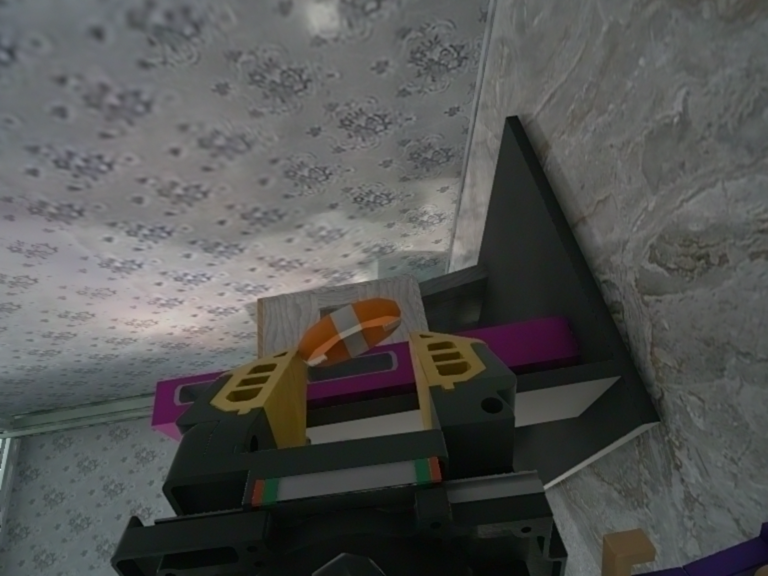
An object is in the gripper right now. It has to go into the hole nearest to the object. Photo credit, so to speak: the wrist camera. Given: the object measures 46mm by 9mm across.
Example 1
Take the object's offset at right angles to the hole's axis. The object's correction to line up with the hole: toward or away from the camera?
Away

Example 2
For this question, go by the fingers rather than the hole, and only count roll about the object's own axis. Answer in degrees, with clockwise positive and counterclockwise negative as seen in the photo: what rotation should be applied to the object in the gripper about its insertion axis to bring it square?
+19°

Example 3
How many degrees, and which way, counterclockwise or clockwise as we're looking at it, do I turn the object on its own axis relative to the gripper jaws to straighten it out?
19 degrees clockwise

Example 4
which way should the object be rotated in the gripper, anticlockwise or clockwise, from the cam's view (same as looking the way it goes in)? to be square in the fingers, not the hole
clockwise

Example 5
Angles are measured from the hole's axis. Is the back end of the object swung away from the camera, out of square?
No

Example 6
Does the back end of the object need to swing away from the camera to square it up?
Yes

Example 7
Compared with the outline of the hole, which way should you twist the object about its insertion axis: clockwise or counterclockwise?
Twist it clockwise.

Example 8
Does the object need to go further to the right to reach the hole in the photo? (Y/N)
N
